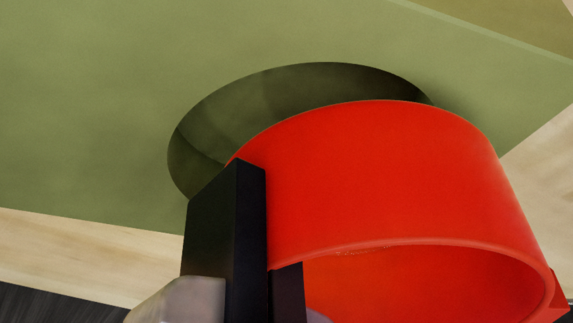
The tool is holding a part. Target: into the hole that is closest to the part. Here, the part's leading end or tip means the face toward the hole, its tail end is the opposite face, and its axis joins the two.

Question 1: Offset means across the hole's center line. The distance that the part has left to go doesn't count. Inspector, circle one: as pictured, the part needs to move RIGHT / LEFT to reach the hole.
Left

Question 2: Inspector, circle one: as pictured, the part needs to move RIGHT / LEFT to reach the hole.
Left
